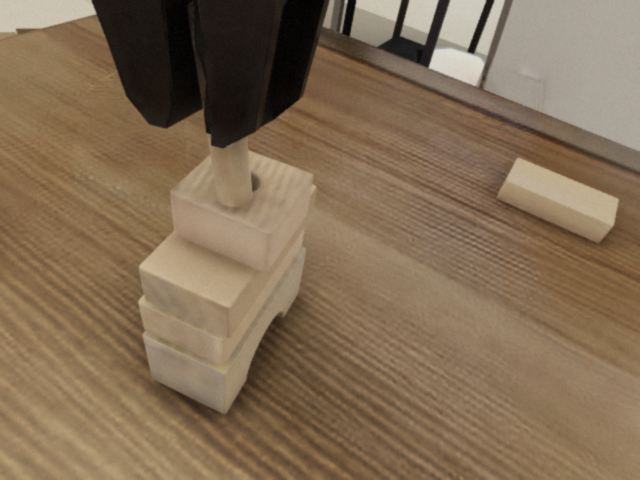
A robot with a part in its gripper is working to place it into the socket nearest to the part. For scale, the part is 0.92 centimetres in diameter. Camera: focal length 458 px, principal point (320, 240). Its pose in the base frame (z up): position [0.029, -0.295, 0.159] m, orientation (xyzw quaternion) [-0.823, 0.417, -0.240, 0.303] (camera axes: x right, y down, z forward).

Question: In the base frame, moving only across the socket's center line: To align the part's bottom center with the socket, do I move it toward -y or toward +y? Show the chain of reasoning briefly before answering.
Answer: Move to the right ≈ 2.0 mm, along [0.63, -0.78, 0.00]
Move away from the viewer ≈ 8.6 mm, along [0.78, 0.63, 0.00]
y: 2.0 × -0.78 + 8.6 × 0.63 = 3.9 mm
So: +y
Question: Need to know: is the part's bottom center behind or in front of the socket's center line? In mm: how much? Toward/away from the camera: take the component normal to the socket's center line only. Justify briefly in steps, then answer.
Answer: Bottom at (235, 197), socket at (243, 180)
Gap along the axis ≈ 1.2 mm
Pushed straight in, it lands at (235, 200)
Its miss has a component of 19.9 px toward the viewer
Scale that way ≈ 2.33 px/mm
Offset = 19.9 / 2.33 = 8.5 mm
So: 8.5 mm in front
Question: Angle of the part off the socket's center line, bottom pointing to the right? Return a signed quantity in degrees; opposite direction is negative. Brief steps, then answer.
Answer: Bottom at (235, 197)
10 mm back along its center line: (231, 165)
If it were straight, that would be at (235, 166)
The difference has a component of 4.6 px to the left
At about 4.06 px/mm, that's 4.6 / 4.06 = 1.1 mm
Its top leans asin(1.1 / 10) = 6° that way, so its bottom points to the right
So: 6
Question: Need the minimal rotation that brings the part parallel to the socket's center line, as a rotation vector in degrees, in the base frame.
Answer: [7, 2, 0]
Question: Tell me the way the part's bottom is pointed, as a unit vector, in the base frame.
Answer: [0.03, -0.12, -0.99]
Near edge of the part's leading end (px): (234, 207)
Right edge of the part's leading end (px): (252, 196)
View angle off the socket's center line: 52°
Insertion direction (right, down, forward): [-0.14, 0.70, 0.70]
